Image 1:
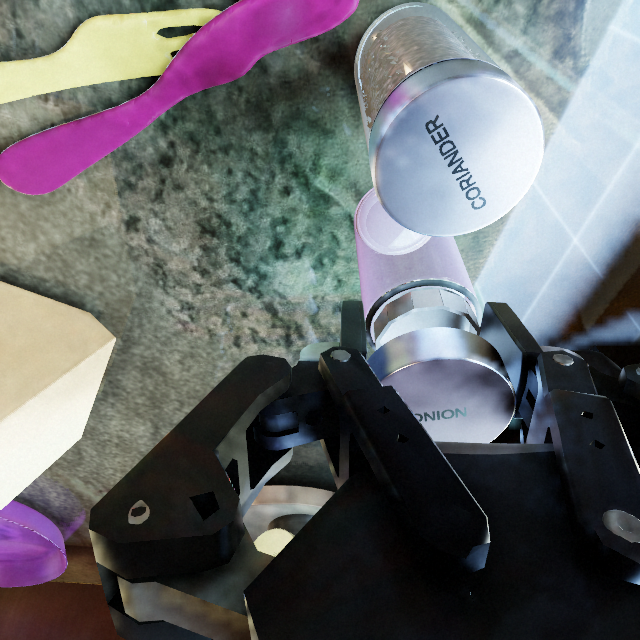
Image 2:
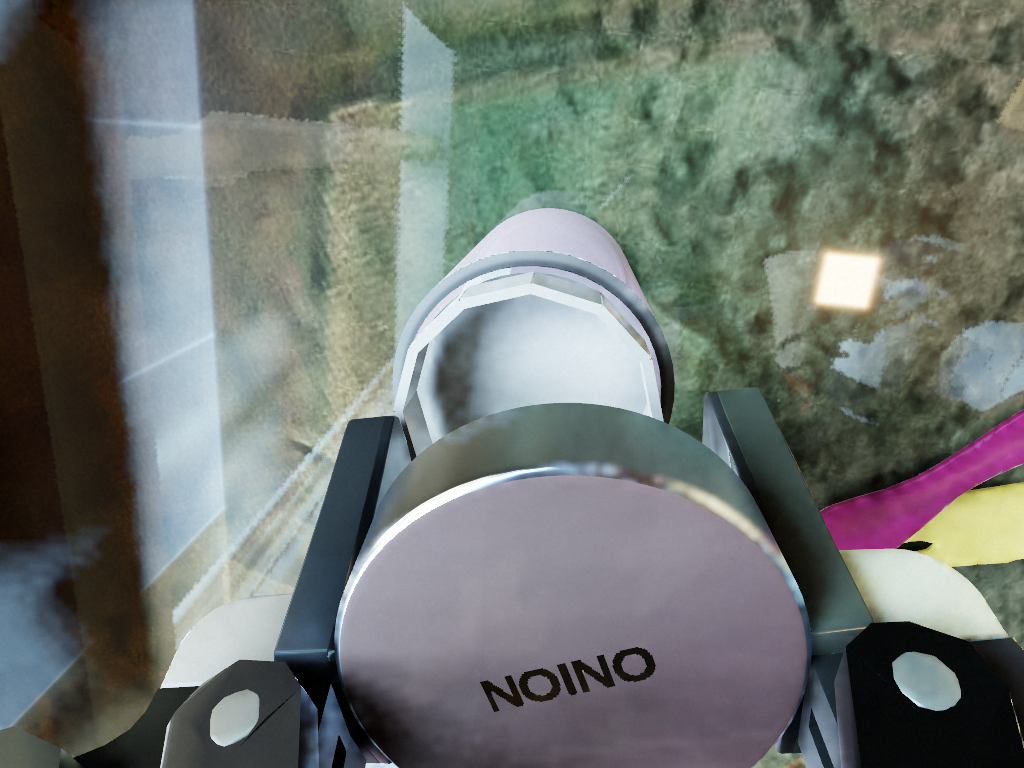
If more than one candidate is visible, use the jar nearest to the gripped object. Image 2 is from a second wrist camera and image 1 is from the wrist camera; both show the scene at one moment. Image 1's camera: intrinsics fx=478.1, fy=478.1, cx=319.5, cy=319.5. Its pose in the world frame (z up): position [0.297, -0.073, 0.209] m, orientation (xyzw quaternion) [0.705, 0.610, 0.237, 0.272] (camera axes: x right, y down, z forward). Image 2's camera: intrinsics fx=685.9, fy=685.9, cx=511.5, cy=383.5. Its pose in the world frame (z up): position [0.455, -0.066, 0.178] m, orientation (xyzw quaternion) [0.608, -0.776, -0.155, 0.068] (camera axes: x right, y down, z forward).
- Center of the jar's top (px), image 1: (427, 345)
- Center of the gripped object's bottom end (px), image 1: (430, 382)
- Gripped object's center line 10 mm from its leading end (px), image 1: (436, 407)
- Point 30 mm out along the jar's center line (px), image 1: (443, 414)
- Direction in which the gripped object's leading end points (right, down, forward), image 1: [0.02, -0.61, 0.79]
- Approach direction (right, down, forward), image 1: [0.00, -0.67, 0.74]
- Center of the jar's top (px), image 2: (527, 418)
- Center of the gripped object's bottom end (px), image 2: (565, 584)
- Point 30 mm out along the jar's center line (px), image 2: (507, 532)
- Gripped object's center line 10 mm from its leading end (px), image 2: (567, 654)
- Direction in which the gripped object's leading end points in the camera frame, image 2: [0.05, -0.40, 0.92]
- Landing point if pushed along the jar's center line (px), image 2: (567, 478)
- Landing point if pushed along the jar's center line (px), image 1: (417, 326)
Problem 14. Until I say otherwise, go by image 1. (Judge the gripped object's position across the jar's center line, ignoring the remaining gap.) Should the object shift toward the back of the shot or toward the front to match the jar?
Toward the back
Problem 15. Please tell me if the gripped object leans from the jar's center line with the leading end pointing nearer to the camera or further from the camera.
Further
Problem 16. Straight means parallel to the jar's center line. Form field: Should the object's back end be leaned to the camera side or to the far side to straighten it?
The back end should be leaned 4.9° to the far side.
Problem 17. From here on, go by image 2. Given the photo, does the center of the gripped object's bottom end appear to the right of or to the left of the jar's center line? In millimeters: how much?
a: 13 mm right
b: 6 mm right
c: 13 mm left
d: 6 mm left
b
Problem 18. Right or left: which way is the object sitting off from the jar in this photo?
right
